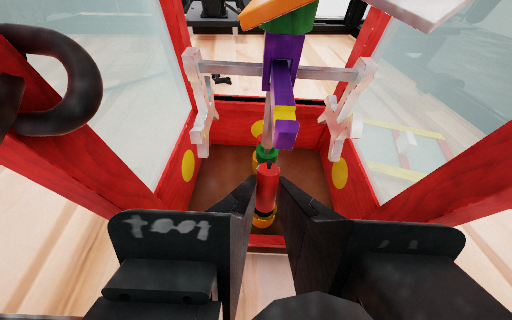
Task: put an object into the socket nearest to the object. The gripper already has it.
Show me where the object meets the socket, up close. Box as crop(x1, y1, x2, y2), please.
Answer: crop(240, 130, 340, 230)
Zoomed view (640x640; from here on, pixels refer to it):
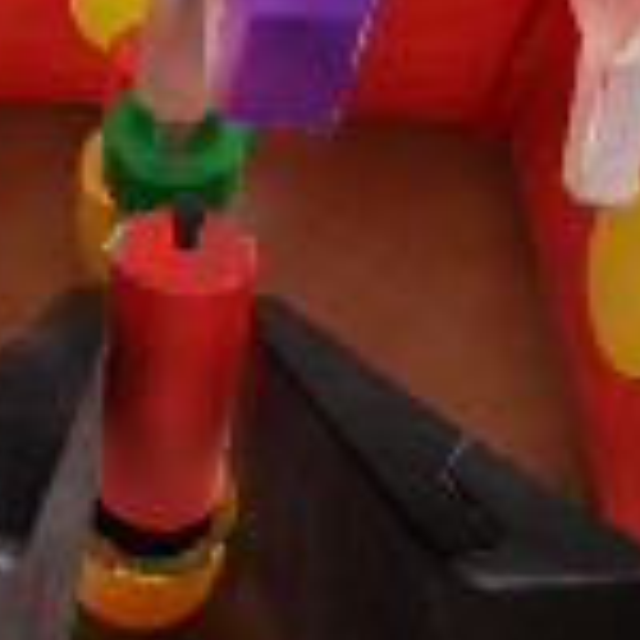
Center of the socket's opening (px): (149, 490)
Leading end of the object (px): (156, 483)
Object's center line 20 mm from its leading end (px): (172, 342)
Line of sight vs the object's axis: 43°
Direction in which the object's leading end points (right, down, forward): [-0.06, 0.85, 0.53]
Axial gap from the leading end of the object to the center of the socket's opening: 4.2 mm
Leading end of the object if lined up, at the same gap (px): (152, 474)
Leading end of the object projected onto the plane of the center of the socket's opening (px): (153, 498)
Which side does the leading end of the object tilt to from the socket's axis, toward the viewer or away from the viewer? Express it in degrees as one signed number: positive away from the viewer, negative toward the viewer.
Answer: -20
